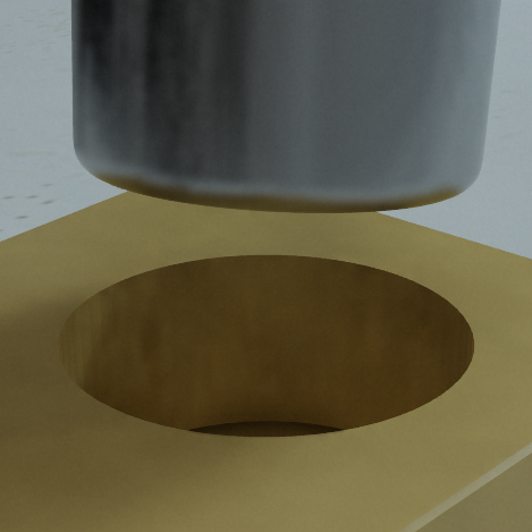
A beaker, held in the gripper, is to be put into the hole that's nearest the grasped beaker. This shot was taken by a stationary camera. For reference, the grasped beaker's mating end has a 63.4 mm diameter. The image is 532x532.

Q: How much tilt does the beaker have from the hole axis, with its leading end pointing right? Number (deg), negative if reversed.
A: -3
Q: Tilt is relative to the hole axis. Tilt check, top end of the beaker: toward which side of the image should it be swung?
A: Left
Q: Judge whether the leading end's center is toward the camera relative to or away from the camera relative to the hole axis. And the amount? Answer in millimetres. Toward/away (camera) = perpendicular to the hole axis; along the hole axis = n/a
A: Away, 13.0 mm
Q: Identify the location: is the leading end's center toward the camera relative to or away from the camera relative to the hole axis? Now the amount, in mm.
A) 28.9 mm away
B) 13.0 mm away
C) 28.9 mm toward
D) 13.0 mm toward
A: B
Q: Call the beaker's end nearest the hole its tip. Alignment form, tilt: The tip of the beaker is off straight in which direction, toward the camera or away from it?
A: The tip is off straight by 10° toward the camera.
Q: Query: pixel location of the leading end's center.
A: (276, 175)
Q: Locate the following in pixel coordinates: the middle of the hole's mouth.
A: (265, 336)
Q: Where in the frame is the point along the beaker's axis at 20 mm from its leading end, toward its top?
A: (283, 40)
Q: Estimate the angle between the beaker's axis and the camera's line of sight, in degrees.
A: 80 degrees
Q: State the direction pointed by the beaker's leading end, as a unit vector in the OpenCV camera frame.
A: [-0.05, 0.92, 0.40]
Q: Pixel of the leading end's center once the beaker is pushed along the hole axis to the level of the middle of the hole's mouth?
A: (276, 301)
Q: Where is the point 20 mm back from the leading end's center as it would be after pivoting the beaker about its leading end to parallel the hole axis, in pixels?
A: (276, 45)
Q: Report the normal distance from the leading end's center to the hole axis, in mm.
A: 13.1 mm
